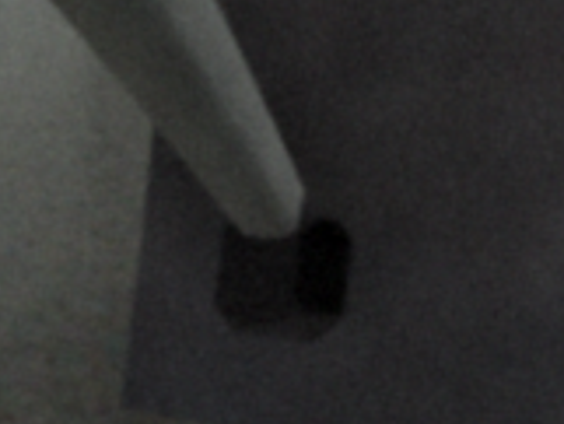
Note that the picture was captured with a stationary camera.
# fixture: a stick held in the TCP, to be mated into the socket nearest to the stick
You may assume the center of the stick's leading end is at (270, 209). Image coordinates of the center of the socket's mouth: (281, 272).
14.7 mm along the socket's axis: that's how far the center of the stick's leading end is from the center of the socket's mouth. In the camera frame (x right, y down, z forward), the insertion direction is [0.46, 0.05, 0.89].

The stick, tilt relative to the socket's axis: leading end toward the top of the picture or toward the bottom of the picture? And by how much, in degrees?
down, 16°
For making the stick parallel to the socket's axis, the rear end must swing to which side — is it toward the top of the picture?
no
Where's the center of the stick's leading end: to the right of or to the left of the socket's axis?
right
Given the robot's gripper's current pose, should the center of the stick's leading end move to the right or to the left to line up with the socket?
left
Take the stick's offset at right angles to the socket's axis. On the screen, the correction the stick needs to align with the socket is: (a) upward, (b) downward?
(b) downward
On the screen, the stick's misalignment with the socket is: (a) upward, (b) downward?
(a) upward
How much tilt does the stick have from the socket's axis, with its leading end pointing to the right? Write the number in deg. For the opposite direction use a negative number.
-1
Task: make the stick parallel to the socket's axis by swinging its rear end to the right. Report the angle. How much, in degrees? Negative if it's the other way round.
-1
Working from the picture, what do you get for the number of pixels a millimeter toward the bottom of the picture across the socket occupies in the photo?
12.1
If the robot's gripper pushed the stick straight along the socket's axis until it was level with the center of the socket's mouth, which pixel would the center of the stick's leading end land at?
(310, 218)
